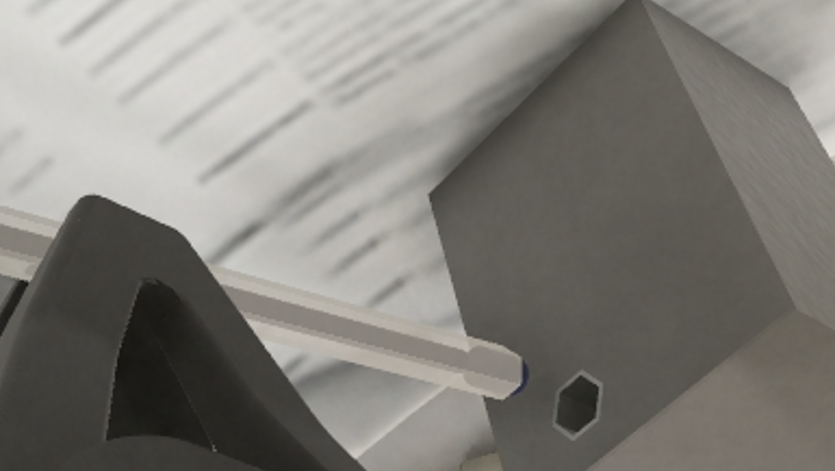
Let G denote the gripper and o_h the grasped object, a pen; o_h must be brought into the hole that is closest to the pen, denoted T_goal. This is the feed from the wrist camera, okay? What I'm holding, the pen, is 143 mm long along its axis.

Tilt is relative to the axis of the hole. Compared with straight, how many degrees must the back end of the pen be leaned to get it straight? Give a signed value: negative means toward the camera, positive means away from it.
+10°

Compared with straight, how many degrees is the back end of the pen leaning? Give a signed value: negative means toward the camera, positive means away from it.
-10°

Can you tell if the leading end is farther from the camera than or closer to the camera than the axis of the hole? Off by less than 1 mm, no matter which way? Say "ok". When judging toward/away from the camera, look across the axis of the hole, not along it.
Farther

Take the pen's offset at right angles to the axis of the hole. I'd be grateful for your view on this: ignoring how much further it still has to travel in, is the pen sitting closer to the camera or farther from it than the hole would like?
farther

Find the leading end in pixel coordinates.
(514,375)

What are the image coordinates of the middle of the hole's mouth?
(577,405)

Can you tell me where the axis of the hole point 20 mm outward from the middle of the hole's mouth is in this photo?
(472,355)

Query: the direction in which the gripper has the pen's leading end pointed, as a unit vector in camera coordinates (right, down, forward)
[0.78, 0.27, 0.57]

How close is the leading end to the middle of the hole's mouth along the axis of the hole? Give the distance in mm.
6.2 mm

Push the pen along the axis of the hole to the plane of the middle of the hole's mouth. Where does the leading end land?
(545,390)

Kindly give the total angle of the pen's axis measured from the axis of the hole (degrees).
12°

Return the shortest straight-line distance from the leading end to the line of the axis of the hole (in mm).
7.5 mm
